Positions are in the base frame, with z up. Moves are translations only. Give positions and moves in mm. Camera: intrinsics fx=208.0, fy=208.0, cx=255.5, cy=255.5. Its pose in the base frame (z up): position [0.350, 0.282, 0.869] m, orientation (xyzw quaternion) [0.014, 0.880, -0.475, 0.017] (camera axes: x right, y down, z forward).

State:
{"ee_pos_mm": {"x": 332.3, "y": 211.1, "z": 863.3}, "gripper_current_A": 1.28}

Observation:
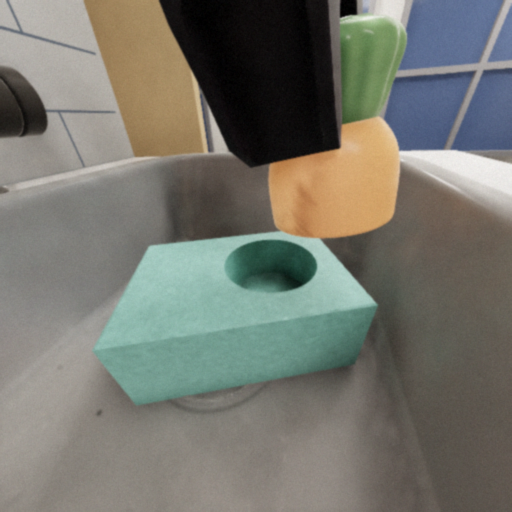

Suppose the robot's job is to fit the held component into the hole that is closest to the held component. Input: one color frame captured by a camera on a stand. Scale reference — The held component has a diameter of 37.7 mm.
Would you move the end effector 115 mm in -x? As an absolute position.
{"x": 217.3, "y": 211.1, "z": 863.3}

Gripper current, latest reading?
1.28 A

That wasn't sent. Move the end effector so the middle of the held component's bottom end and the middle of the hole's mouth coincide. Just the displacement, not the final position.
{"x": 19.7, "y": -8.7, "z": -24.7}
